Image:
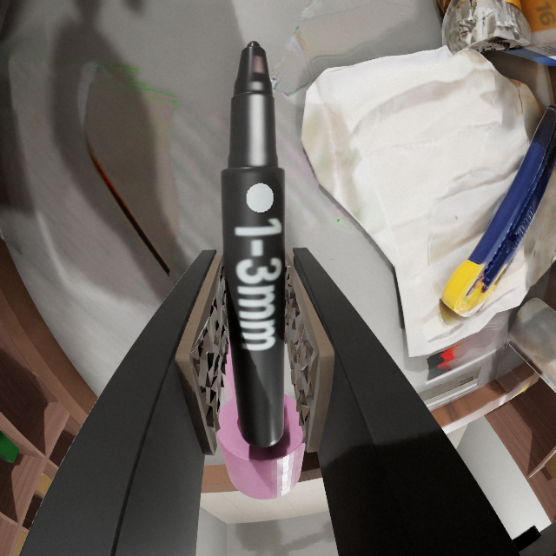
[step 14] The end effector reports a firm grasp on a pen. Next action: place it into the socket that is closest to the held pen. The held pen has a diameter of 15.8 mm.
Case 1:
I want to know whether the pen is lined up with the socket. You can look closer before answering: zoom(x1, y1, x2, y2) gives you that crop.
zoom(170, 310, 380, 520)
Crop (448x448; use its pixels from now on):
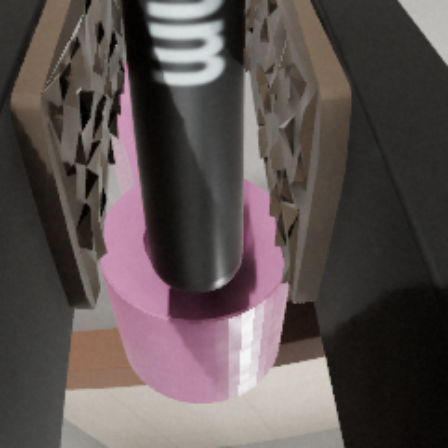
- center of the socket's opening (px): (195, 237)
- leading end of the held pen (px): (196, 262)
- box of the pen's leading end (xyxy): [152, 231, 240, 296]
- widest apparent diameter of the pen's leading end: 89 px
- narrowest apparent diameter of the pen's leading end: 64 px
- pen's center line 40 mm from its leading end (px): (186, 72)
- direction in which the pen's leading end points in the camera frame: [0.00, 0.95, 0.31]
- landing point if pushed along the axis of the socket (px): (197, 270)
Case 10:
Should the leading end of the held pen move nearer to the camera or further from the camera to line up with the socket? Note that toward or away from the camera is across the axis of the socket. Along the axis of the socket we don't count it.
further
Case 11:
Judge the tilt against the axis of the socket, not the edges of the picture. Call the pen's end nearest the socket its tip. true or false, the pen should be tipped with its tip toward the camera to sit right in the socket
false
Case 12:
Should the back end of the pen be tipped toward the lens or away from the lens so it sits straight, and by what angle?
Toward the lens, 6°
